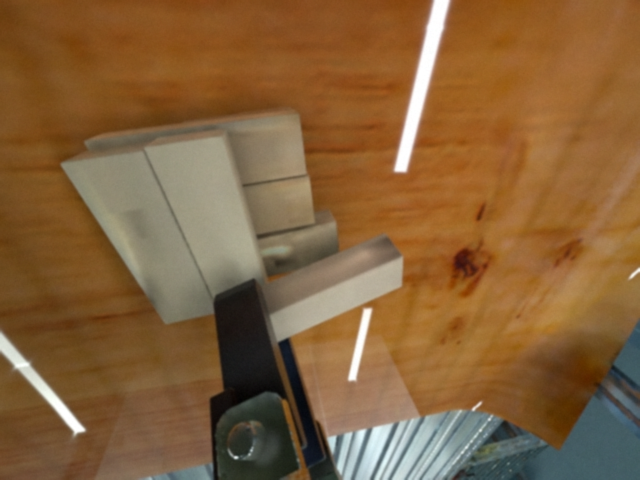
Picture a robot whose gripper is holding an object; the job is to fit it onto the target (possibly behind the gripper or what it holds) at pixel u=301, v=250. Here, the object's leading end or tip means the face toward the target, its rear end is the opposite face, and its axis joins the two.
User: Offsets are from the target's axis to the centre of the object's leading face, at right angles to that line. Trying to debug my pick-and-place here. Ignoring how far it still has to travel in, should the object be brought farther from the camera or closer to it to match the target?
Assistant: Closer

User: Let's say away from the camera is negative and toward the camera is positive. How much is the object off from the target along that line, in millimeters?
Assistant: -4.1 mm

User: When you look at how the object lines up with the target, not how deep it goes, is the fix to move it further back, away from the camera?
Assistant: No

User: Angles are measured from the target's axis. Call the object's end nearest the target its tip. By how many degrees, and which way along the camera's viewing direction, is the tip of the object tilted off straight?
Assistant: 13.3° toward the camera

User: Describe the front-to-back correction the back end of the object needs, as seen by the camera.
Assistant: Leaning toward the camera

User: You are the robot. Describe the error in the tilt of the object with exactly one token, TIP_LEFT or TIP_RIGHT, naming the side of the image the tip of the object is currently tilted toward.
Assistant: TIP_LEFT

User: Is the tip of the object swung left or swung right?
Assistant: It's swung left.

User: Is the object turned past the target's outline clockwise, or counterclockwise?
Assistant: counterclockwise

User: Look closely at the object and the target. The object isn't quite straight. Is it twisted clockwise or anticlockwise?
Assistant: anticlockwise
